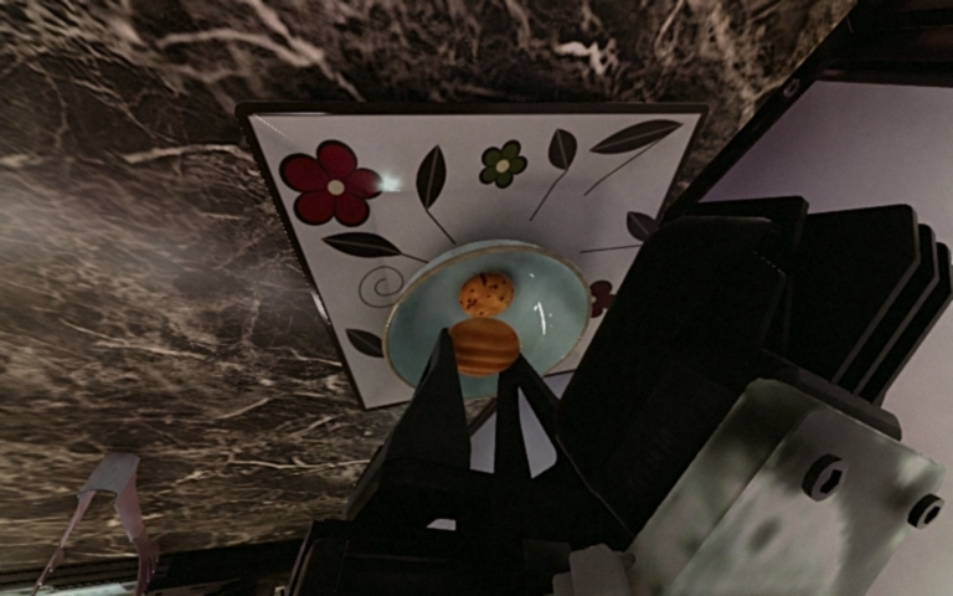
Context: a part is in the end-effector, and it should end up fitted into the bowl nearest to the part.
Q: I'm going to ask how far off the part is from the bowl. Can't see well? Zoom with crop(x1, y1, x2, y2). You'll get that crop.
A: crop(170, 0, 690, 520)
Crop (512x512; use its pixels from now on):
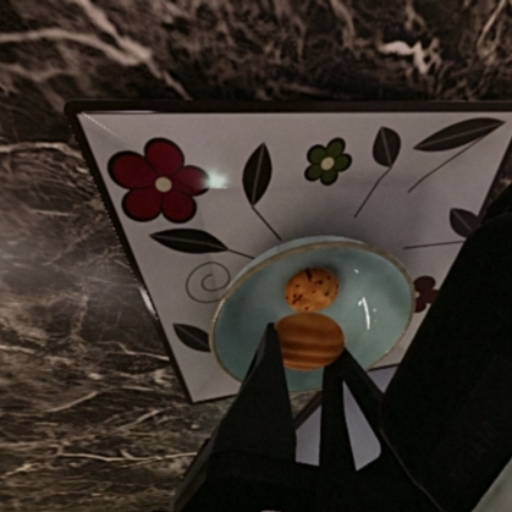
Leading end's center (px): [305, 338]
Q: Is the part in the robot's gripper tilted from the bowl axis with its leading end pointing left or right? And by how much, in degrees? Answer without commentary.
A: Right, 11°
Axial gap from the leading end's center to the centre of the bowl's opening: 0.0131 m
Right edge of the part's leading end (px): [342, 330]
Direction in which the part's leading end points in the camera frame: [-0.03, -0.62, 0.78]
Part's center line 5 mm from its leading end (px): [306, 345]
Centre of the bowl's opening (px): [317, 334]
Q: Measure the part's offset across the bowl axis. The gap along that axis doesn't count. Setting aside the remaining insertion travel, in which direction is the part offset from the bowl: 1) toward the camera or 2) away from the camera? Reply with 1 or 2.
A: 1
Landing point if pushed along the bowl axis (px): [300, 320]
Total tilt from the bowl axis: 12°
